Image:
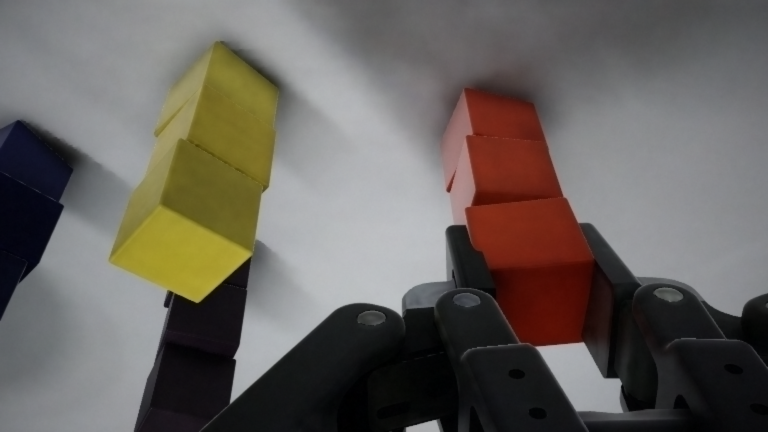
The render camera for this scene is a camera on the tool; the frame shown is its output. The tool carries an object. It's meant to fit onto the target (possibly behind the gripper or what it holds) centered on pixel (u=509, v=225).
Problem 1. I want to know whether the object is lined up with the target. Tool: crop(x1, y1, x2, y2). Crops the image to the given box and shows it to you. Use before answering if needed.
crop(310, 60, 630, 380)
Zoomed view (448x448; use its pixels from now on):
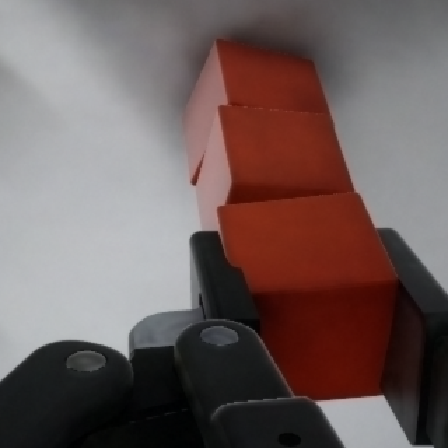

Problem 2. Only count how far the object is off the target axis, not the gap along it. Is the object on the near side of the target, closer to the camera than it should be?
Yes

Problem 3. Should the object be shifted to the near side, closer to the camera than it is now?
No

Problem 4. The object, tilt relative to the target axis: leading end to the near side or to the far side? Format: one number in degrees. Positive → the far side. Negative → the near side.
9.8

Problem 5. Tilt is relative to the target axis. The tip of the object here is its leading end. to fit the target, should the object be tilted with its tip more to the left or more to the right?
right

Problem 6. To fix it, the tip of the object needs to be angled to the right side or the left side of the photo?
It needs to be angled to the right side.

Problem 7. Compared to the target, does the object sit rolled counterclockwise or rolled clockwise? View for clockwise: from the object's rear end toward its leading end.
Counterclockwise

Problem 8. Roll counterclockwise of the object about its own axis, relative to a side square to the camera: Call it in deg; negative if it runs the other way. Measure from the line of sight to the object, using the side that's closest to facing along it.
-13.7

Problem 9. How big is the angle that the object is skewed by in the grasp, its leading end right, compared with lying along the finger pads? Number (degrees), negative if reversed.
-0.2

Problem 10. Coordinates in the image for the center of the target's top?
[278, 231]

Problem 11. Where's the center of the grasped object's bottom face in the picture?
[286, 254]

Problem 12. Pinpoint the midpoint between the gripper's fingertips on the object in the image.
[288, 277]

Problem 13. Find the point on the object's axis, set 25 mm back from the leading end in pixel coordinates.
[315, 345]

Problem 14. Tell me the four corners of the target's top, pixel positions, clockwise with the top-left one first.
[232, 181], [357, 191], [320, 277], [205, 269]

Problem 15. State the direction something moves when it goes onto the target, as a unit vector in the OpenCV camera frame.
[-0.03, -0.70, 0.71]

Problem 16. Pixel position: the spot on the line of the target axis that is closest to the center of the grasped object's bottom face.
[294, 298]

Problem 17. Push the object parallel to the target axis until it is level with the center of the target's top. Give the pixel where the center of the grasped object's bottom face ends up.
[271, 188]
